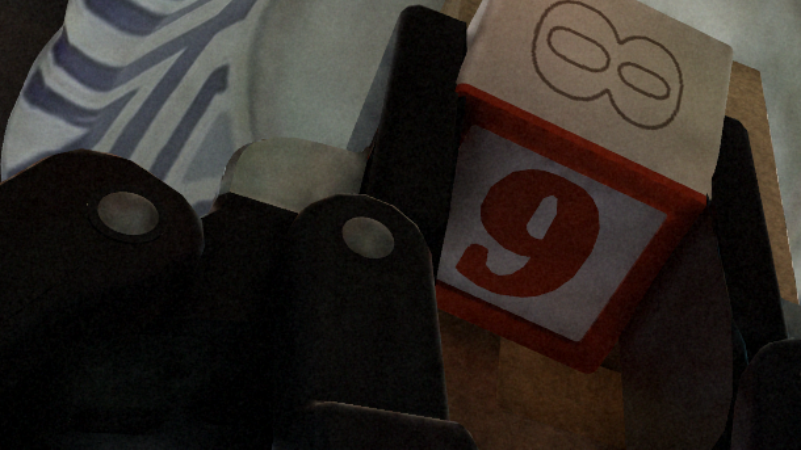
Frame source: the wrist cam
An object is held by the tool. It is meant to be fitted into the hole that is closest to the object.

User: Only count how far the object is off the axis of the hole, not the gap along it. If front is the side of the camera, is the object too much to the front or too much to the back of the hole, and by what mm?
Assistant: Too much to the back, 0.9 mm.
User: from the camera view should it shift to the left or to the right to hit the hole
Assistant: to the right
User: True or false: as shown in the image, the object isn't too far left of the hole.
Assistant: False
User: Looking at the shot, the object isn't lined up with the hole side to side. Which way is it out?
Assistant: Left
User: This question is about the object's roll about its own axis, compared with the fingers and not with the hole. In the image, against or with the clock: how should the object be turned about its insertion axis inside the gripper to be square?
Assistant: against the clock
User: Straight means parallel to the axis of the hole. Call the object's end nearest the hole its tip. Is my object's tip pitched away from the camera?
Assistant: Yes.
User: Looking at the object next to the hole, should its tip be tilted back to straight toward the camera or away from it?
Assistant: Its tip should be tilted back toward the camera.
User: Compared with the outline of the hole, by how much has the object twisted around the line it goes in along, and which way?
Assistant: Clockwise, 7°.
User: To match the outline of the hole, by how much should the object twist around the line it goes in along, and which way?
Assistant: Anticlockwise, 7°.
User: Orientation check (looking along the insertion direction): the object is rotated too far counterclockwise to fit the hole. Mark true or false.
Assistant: False
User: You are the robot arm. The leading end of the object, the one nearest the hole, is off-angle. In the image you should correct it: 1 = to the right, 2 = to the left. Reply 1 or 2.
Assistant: 1
